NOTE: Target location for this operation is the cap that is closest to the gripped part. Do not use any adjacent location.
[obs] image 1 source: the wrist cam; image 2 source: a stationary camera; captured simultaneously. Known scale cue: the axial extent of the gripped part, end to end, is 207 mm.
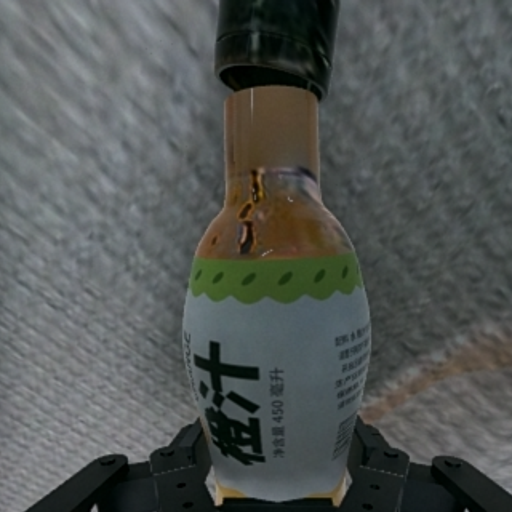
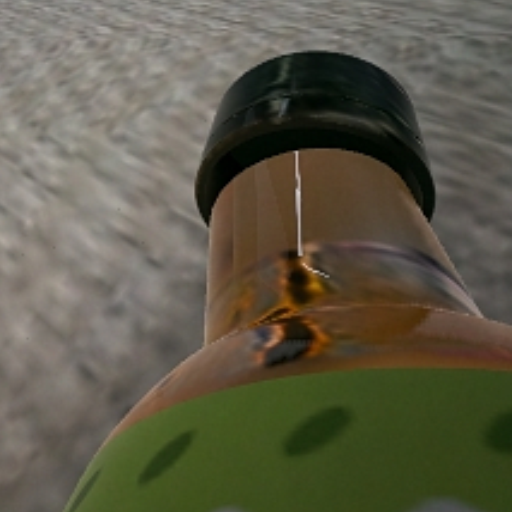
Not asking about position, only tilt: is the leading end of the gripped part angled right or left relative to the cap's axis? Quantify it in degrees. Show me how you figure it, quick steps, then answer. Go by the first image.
Leading end at [270, 103]
50 mm back along its center line: [275, 287]
If it were straight, that would be at [250, 285]
The difference has a component of 24.3 px right
At about 2.81 px/mm, that's 24.3 / 2.81 = 8.6 mm
Its tail end leans asin(8.6 / 50) = 10° that way, so its leading end points left
=> left, 10 deg

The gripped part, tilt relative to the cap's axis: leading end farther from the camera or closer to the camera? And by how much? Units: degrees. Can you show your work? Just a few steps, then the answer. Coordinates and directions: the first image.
If it were straight, the gripped part would be seen about 78° from end-on
It's seen about 76° from end-on
Its tail end leans 78 - 76 = 2° closer to the camera, so its leading end points farther from the camera
=> farther, 2 deg
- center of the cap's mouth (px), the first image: [271, 88]
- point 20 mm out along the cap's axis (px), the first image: [262, 174]
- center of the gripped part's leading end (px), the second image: [307, 222]
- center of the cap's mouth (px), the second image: [306, 205]
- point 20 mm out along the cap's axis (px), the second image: [302, 327]
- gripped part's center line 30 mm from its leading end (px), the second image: [357, 439]
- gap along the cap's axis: 3.3 mm
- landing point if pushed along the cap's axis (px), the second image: [307, 204]
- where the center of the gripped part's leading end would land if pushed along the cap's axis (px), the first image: [272, 87]
